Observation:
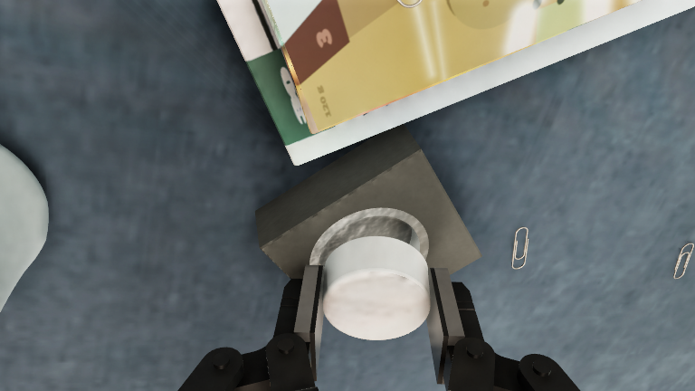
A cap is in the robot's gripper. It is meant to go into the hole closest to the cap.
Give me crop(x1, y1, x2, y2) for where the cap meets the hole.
crop(230, 150, 440, 360)
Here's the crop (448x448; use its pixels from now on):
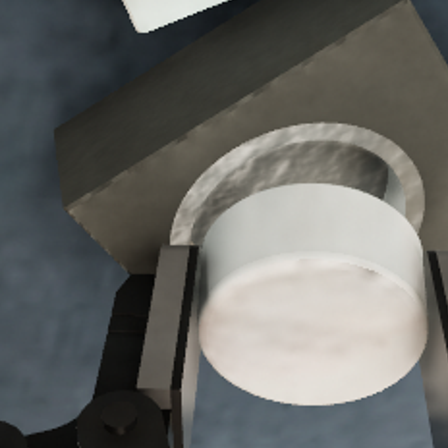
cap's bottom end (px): (311, 263)
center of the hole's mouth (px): (299, 229)
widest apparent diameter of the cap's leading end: 223 px
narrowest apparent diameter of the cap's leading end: 152 px
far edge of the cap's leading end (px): (337, 332)
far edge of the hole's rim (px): (327, 300)
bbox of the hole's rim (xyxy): [190, 140, 404, 309]
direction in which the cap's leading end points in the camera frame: [0.03, -0.62, 0.78]
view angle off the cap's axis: 47°
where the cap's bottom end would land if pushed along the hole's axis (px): (300, 236)
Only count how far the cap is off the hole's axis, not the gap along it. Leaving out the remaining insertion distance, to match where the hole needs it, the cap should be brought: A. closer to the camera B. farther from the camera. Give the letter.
A
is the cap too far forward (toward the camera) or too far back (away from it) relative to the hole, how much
too far back, 1.8 mm
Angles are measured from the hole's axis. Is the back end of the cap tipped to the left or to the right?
left
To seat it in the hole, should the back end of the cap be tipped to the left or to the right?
right
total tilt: 15°
